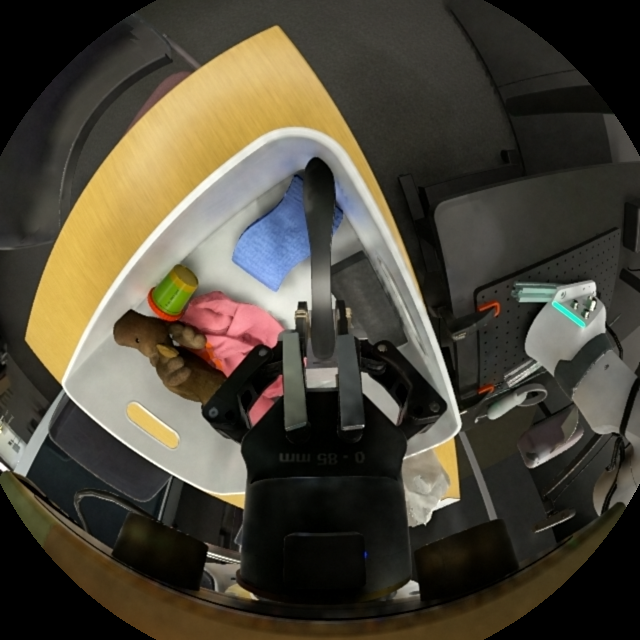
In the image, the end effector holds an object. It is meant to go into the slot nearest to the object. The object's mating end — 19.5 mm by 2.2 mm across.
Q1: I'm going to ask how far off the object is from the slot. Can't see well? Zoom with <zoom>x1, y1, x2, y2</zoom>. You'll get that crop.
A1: <zoom>260, 270, 360, 370</zoom>
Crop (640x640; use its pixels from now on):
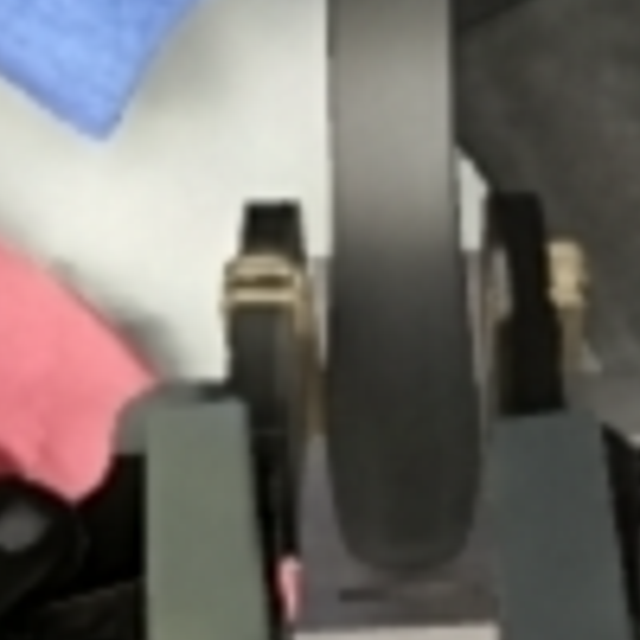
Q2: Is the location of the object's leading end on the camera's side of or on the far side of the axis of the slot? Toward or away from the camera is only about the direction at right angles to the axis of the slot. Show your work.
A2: Leading end at (406, 565), slot at (410, 592)
Gap along the axis ≈ 2.2 mm
Pushed straight in, it lands at (407, 576)
Its miss has a component of 15.5 px away from the camera
Scale that way ≈ 4.67 px/mm
Offset = 15.5 / 4.67 = 3.3 mm
Final answer: far side
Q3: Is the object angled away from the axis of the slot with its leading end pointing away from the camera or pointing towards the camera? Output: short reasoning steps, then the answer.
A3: If it were straight, the object would be seen about 48° from end-on
It's seen about 42° from end-on
Its rear end leans 48 - 42 = 6° towards the camera, so its leading end points away from the camera
Final answer: away
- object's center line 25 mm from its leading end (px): (403, 439)
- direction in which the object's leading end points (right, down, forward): [0.03, 0.78, 0.63]
